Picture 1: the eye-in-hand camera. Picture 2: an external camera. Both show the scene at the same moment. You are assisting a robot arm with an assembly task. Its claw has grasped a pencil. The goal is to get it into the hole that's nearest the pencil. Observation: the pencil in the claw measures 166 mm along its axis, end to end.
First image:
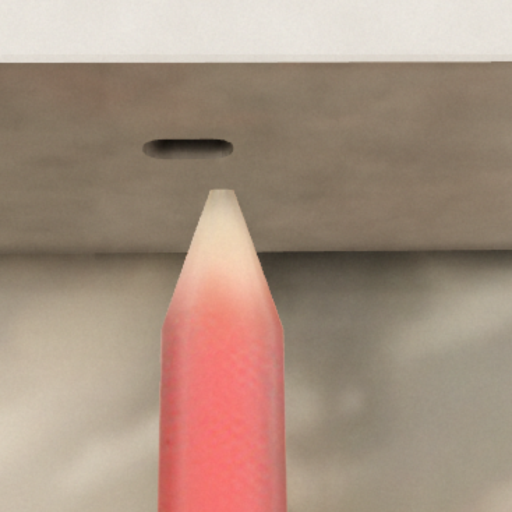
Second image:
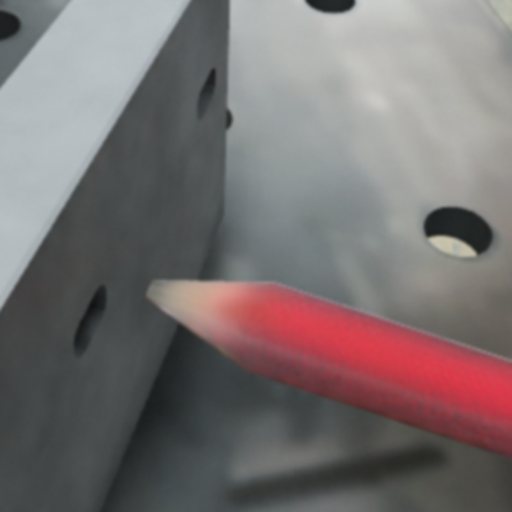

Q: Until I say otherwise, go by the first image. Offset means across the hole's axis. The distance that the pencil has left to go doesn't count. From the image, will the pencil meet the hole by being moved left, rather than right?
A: Yes

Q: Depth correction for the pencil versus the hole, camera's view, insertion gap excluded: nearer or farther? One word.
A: farther

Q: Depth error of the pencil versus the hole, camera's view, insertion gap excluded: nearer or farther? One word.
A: nearer

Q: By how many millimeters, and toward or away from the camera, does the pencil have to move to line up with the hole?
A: 4.7 mm away from the camera.

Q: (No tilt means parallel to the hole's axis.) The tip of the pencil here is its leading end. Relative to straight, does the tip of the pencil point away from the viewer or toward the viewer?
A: toward

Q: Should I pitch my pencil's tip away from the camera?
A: Yes.

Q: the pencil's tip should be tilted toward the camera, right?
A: no
